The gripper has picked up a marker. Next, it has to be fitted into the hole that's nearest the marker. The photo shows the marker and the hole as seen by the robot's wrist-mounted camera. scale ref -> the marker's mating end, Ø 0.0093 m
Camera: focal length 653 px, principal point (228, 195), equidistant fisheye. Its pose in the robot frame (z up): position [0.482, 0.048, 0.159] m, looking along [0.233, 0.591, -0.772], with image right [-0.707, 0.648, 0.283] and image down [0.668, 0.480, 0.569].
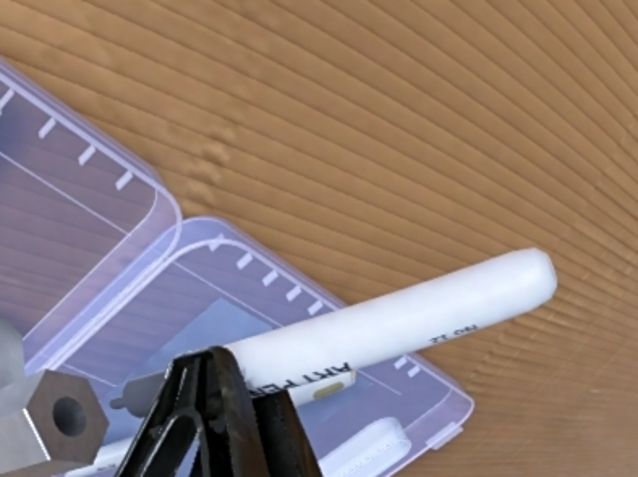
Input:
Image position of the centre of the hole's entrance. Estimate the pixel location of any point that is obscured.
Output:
(69, 416)
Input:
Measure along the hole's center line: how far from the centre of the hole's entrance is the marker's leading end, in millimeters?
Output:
13.3 mm
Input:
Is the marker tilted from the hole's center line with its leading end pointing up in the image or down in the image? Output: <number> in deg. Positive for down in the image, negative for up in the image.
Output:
-5
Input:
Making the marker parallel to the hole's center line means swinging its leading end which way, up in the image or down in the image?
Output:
Down
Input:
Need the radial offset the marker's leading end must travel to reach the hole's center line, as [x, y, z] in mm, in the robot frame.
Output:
[0.1, -2.1, 0.4]
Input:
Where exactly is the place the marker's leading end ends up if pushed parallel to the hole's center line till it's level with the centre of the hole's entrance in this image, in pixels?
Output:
(76, 417)
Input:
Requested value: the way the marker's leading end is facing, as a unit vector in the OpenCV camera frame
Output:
[-0.76, 0.36, 0.55]
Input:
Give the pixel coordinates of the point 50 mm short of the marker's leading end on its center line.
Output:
(283, 361)
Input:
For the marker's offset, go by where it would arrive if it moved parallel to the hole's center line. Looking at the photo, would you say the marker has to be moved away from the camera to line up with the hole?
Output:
No
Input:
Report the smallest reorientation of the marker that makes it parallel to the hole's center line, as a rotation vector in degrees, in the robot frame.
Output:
[0, -6, 0]
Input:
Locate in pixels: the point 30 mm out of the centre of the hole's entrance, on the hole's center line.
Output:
(153, 384)
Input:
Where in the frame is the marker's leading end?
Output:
(111, 404)
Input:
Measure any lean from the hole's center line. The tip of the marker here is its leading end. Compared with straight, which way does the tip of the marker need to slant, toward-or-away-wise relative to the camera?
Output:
Toward the camera
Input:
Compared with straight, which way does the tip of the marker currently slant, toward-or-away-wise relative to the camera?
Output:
Away from the camera
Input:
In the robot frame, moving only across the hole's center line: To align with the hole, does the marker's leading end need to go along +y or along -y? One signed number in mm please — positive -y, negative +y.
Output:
2.1
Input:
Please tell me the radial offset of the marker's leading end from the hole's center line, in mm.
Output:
2.2 mm
